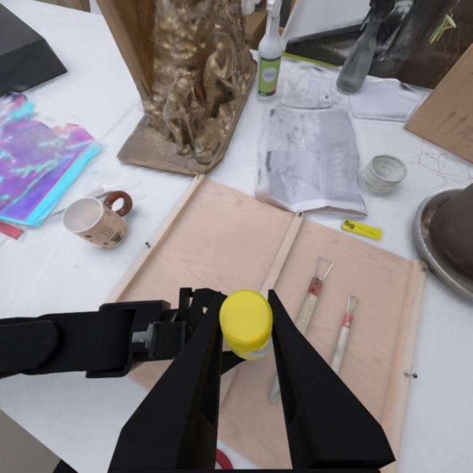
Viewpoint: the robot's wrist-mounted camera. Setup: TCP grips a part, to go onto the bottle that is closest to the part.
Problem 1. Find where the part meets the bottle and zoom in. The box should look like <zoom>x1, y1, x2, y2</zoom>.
<zoom>210, 270, 310, 370</zoom>
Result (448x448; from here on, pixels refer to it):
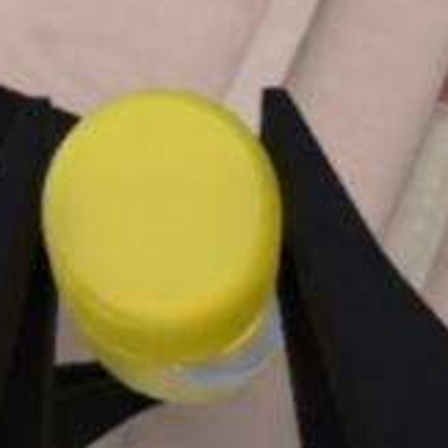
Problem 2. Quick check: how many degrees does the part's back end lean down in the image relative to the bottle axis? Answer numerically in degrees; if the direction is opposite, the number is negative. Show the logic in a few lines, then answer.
Leading end at [164, 240]
10 mm back along its center line: [161, 216]
If it were straight, that would be at [165, 242]
The difference has a component of 25.9 px up in the image
At about 8.41 px/mm, that's 25.9 / 8.41 = 3.1 mm
Its back end leans asin(3.1 / 10) = 18° that way, so its leading end points down in the image
Final answer: -18
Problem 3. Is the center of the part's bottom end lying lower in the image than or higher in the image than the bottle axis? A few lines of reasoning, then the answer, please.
Leading end at [164, 240], bottle at [209, 292]
Gap along the axis ≈ 27.4 mm
Pushed straight on, it lands at [161, 236]
Its miss has a component of 56.3 px up in the image
Scale that way ≈ 6.66 px/mm
Offset = 56.3 / 6.66 = 8.5 mm
Final answer: higher
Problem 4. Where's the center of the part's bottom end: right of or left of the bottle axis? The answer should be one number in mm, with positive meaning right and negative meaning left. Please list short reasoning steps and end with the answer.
Leading end at [164, 240], bottle at [209, 292]
Gap along the axis ≈ 27.4 mm
Pushed straight on, it lands at [161, 236]
Its miss has a component of 46.5 px left
Scale that way ≈ 6.09 px/mm
Offset = 46.5 / 6.09 = 7.6 mm
Final answer: -7.6
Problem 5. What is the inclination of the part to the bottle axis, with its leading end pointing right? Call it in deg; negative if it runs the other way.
2
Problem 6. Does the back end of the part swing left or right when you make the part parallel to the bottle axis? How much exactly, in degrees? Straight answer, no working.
right, 2°
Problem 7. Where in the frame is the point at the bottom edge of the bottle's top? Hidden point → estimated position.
[212, 382]
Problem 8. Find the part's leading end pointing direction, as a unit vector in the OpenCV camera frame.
[0.07, 0.65, 0.76]
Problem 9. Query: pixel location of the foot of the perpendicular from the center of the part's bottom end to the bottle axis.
[222, 308]
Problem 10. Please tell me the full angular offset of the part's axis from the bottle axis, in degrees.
18°
